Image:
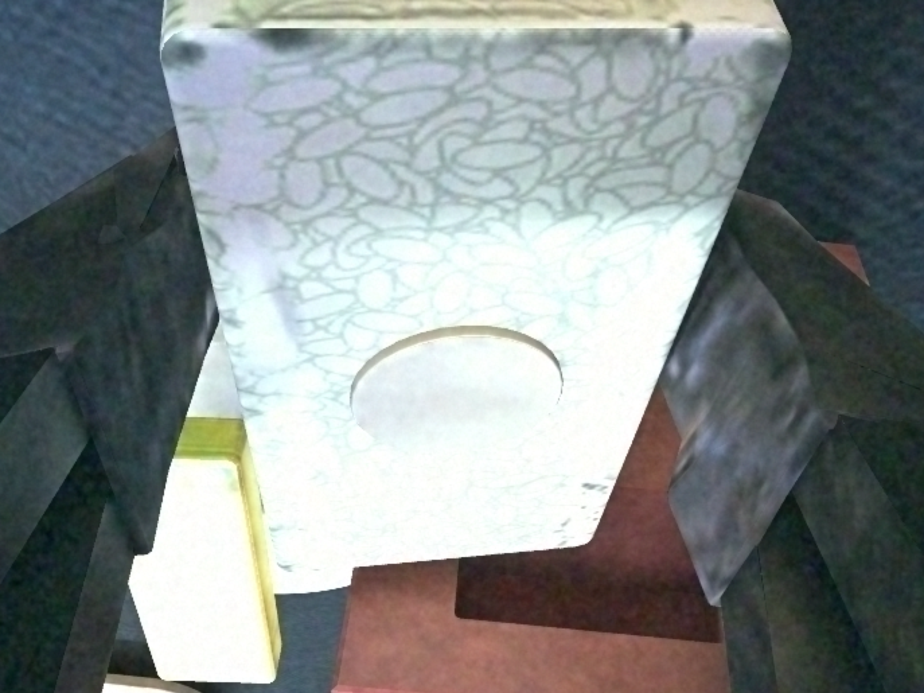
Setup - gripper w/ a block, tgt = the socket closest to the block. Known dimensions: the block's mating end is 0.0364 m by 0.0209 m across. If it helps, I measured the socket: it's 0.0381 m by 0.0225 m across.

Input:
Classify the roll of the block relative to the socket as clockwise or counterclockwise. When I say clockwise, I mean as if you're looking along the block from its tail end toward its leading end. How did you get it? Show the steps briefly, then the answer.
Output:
Across its leading end, its midline runs from (278, 493) to (574, 469)
Matched to the socket, that would run from (281, 467) to (576, 495)
So it's rolled about 11° counterclockwise
So: counterclockwise
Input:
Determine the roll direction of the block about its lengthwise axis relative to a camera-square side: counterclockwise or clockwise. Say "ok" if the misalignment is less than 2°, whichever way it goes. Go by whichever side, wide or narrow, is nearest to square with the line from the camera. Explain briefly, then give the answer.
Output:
Across its leading end, its midline runs from (278, 493) to (574, 469)
Square to the camera, that would run from (280, 475) to (576, 487)
So it's rolled about 8° counterclockwise
So: counterclockwise
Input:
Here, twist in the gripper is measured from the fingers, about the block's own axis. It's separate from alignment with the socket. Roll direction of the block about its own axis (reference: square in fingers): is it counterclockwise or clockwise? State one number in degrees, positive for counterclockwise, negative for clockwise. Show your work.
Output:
Across its leading end, its midline runs from (278, 493) to (574, 469)
Square in the fingers, that would run from (280, 474) to (576, 488)
So it's rolled about 8° counterclockwise
So: 8
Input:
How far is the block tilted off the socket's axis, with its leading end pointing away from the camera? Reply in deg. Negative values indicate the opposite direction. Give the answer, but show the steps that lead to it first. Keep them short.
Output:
Leading end at (429, 481)
50 mm back along its center line: (444, 173)
If it were straight, that would be at (463, 105)
The difference has a component of 62.6 px closer to the camera
At about 6.69 px/mm, that's 62.6 / 6.69 = 9.4 mm
Its tail end leans asin(9.4 / 50) = 11° that way, so its leading end points farther from the camera
So: 11
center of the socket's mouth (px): (610, 554)
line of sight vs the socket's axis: 37°
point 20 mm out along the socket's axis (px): (644, 450)
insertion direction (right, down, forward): [-0.10, 0.70, 0.70]
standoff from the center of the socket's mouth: 8.1 mm
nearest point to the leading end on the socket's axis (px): (623, 515)
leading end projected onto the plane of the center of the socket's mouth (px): (426, 521)
